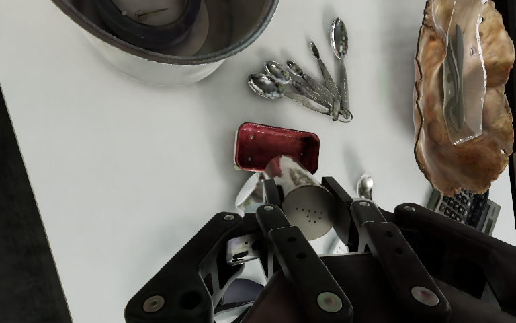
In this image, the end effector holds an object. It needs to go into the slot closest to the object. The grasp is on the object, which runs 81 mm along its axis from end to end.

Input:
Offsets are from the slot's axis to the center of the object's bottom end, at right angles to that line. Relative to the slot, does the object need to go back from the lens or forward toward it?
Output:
Back from the lens, 23.3 mm.

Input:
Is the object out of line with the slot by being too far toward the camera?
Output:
Yes

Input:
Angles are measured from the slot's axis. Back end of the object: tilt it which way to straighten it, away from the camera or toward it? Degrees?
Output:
Away from the camera, 19°

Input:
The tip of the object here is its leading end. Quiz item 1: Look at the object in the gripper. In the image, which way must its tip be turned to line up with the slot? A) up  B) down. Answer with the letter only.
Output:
B

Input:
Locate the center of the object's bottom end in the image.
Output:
(283, 173)

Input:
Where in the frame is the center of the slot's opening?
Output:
(280, 150)

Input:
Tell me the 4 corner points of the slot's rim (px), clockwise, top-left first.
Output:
(240, 122), (319, 135), (316, 174), (236, 167)

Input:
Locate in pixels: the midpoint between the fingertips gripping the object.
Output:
(297, 190)

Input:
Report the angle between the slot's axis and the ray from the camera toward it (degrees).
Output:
28

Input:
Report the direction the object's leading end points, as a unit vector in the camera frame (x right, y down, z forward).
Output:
[-0.07, -0.22, 0.97]

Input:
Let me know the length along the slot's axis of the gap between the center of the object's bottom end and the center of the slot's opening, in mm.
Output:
49.5

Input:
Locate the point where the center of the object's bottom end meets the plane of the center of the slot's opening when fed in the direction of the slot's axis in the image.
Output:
(260, 171)
